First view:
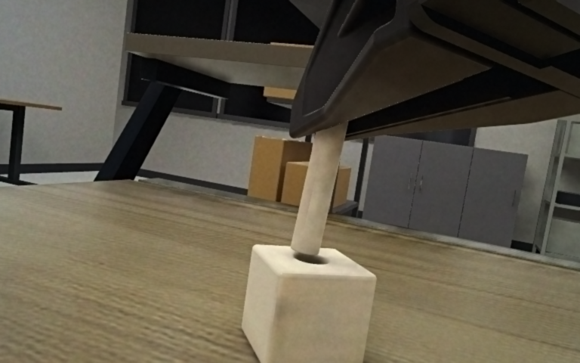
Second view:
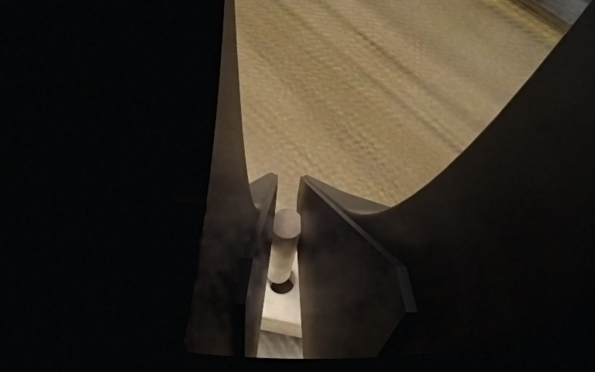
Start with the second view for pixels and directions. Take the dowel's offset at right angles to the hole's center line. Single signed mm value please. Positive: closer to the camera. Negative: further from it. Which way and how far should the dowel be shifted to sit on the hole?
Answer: 2.7

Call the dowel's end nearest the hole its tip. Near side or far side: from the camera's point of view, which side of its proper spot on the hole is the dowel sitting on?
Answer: Far side

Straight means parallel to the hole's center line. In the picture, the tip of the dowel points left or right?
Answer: left

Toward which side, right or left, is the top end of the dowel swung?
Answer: right

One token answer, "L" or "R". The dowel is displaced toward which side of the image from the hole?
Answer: L
